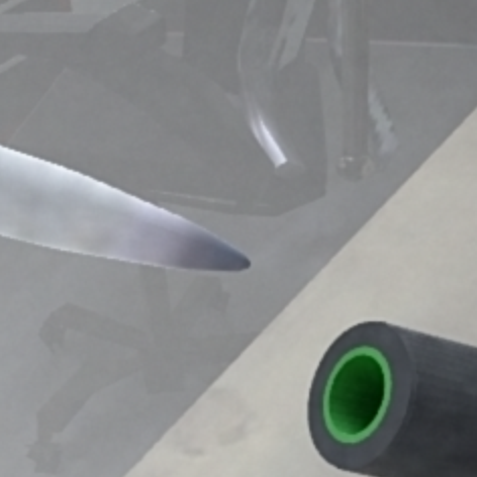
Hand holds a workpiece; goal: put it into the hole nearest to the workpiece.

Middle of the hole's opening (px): (355, 394)
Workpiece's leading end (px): (248, 264)
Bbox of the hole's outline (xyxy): [328, 354, 384, 434]
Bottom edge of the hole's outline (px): (343, 433)
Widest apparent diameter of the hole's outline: 82 px
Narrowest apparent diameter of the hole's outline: 53 px
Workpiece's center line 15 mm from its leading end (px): (117, 225)
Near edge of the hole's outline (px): (382, 403)
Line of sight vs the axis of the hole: 53.3°
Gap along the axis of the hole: 16.6 mm
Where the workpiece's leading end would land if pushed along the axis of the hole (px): (384, 302)
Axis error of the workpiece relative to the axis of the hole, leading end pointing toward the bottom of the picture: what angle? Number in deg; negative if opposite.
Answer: 1.1
